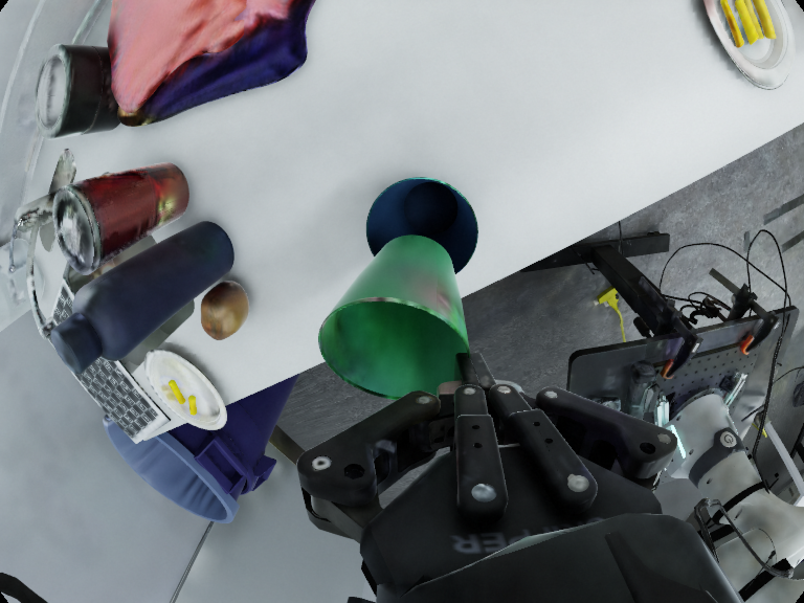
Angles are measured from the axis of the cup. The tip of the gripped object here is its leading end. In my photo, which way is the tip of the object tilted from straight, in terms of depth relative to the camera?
Toward the camera
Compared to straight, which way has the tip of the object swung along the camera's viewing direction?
Toward the camera
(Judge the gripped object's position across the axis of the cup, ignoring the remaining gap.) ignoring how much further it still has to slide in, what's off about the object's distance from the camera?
it's too far
